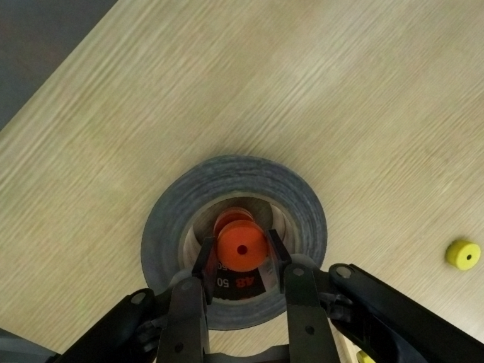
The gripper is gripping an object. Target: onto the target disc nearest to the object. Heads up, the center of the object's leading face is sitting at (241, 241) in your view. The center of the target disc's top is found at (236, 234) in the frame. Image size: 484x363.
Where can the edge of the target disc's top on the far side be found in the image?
(241, 253)
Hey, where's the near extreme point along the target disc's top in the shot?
(230, 214)
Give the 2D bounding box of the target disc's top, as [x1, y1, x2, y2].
[214, 213, 257, 254]
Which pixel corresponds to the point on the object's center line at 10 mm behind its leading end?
(242, 249)
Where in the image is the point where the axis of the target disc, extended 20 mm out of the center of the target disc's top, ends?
(239, 248)
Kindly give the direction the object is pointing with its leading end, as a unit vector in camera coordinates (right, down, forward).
[-0.02, -0.19, 0.98]
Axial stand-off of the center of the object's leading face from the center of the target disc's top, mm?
12 mm
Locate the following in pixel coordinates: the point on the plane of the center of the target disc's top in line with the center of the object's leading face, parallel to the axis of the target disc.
(239, 234)
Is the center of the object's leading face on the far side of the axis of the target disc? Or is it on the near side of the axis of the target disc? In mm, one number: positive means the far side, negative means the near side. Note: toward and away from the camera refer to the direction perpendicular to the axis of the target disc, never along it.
1
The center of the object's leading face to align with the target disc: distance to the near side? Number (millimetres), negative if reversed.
1
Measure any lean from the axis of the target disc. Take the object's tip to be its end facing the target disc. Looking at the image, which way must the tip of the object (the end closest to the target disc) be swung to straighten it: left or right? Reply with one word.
left
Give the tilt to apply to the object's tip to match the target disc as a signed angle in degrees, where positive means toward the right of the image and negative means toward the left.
-8°
